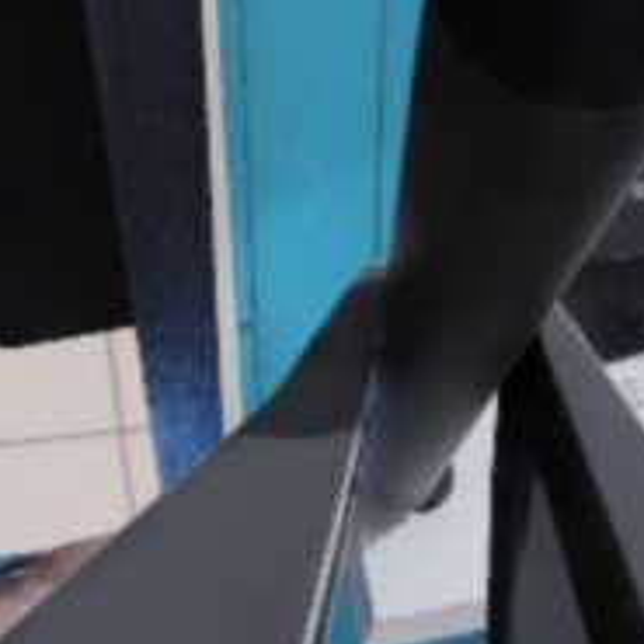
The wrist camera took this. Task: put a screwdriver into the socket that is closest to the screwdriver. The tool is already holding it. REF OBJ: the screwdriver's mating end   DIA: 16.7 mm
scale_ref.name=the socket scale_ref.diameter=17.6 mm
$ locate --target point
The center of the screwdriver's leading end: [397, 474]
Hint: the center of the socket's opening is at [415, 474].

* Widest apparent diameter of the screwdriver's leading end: 76 px
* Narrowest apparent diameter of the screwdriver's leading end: 74 px
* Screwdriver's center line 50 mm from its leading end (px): [421, 410]
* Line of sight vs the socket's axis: 21°
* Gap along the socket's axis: 2.8 mm
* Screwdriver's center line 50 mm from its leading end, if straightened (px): [426, 372]
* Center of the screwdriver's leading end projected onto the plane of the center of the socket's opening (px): [396, 479]
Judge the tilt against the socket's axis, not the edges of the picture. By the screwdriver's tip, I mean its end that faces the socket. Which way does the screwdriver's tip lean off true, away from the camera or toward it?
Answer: Away
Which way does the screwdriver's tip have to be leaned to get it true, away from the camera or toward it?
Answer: Toward
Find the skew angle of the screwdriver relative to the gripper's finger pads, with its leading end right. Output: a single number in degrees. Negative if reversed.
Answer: 0
